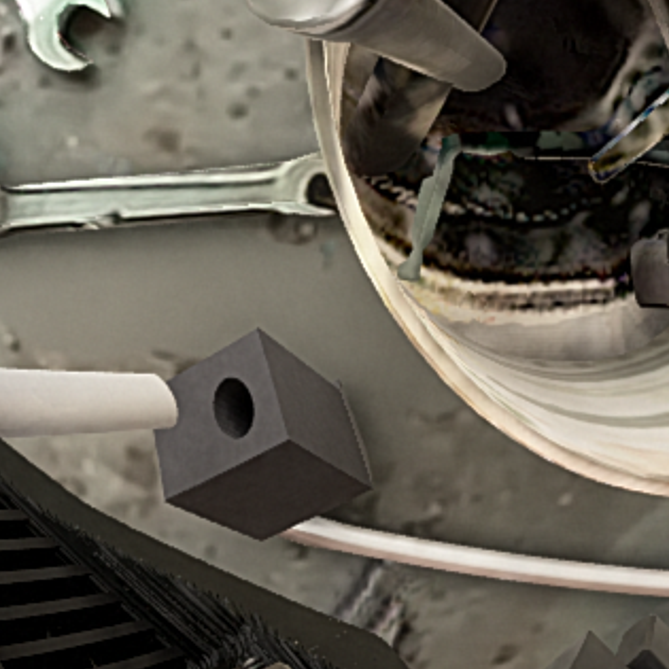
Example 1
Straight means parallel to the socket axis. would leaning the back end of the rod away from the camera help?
yes

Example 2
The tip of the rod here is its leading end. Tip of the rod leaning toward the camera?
No

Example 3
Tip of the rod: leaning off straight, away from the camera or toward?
Away

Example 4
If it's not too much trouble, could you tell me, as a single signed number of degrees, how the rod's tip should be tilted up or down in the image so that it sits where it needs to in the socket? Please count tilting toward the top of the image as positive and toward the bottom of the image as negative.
-16°

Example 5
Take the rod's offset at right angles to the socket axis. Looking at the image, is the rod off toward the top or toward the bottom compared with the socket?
It's off toward the bottom of the image.

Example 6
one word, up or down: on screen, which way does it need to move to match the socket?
up

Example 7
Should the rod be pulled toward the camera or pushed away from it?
pulled
